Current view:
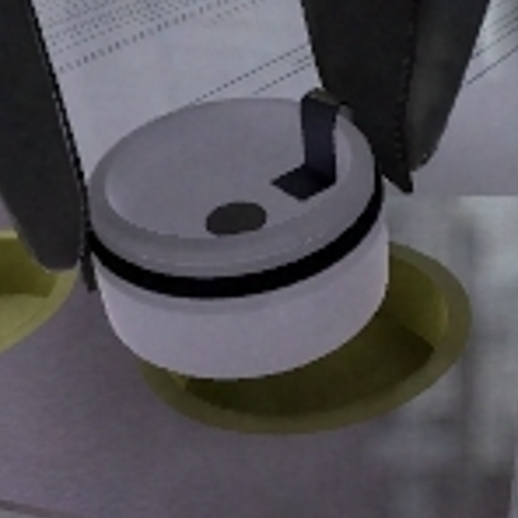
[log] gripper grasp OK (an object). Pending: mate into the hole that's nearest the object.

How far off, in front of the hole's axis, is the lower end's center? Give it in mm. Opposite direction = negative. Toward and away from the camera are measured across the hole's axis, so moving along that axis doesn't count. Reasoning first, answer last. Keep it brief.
Lower end at [245, 279], hole at [302, 319]
Gap along the axis ≈ 5.0 mm
Pushed straight in, it lands at [254, 321]
Its miss has a component of 5.9 px away from the viewer
Scale that way ≈ 5.78 px/mm
Offset = 5.9 / 5.78 = 1.0 mm
So: -1.0

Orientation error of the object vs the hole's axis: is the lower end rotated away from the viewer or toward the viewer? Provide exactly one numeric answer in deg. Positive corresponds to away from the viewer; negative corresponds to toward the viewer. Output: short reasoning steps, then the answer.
If it were straight, the object would be seen about 59° from end-on
It's seen about 51° from end-on
Its top leans 59 - 51 = 8° toward the viewer, so its lower end points away from the viewer
So: 8

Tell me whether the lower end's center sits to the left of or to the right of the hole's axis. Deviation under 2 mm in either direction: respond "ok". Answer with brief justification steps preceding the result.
Lower end at [245, 279], hole at [302, 319]
Gap along the axis ≈ 5.0 mm
Pushed straight in, it lands at [254, 321]
Its miss has a component of 48.0 px to the left
Scale that way ≈ 10.21 px/mm
Offset = 48.0 / 10.21 = 4.7 mm
So: left

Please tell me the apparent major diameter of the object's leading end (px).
283

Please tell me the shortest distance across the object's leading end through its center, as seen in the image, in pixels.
180

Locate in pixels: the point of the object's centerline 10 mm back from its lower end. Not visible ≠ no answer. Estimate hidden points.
[231, 192]

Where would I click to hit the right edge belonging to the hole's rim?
[442, 294]

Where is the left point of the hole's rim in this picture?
[161, 343]

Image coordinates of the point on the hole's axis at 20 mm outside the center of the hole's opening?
[272, 129]

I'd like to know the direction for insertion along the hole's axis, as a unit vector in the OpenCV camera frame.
[0.15, 0.87, 0.47]

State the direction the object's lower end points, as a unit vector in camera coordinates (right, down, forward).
[0.11, 0.80, 0.59]
